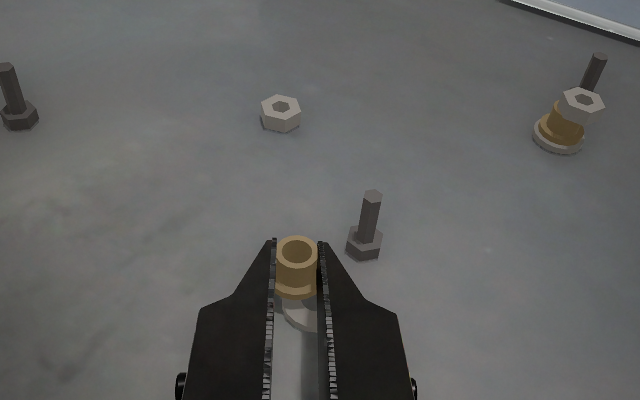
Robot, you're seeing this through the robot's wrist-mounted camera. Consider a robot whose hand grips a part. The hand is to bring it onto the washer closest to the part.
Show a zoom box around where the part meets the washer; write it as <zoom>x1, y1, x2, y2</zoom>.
<zoom>230, 210, 400, 380</zoom>
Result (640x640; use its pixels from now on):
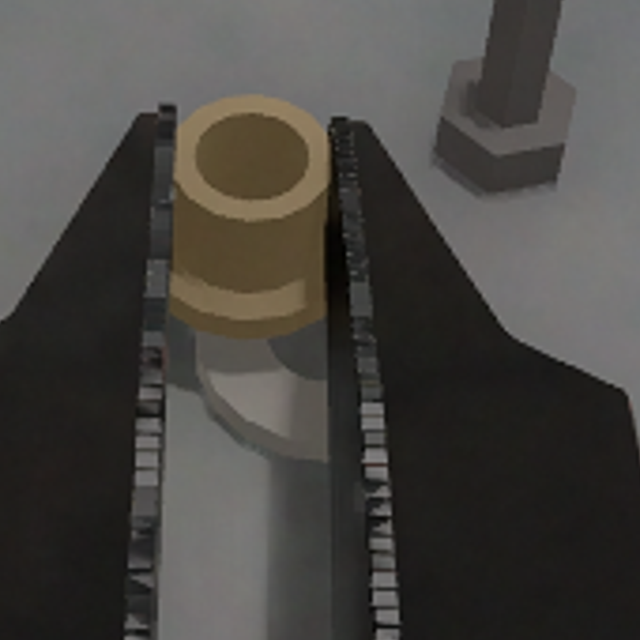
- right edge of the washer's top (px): x=449, y=348
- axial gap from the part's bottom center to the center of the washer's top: 3.5 mm
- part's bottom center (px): x=246, y=249
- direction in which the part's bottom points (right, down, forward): [-0.06, 0.71, 0.70]
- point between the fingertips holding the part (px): x=251, y=128
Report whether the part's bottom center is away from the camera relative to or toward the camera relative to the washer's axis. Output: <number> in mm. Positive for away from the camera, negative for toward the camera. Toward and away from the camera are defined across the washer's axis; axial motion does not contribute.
3.5
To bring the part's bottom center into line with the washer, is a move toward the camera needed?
yes
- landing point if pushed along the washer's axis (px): x=244, y=282
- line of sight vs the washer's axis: 35.7 deg
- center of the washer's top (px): x=322, y=335
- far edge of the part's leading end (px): x=257, y=164
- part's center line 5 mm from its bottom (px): x=249, y=198
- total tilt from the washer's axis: 1.3 deg
